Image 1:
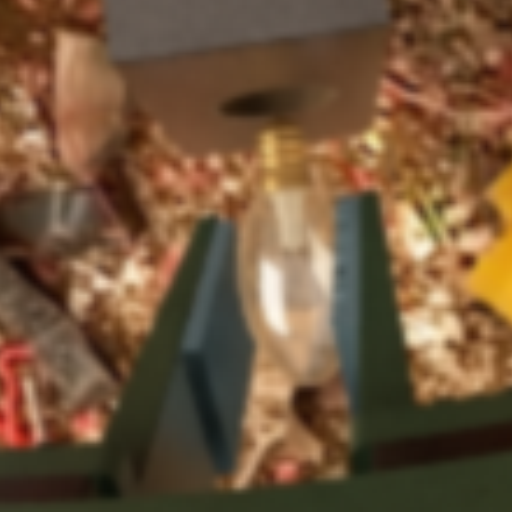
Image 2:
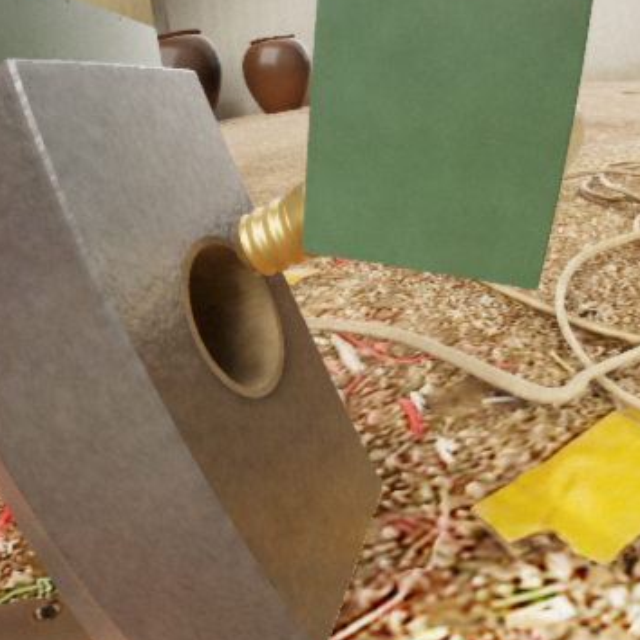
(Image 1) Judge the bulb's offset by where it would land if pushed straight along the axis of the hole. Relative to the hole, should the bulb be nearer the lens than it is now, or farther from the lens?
Farther
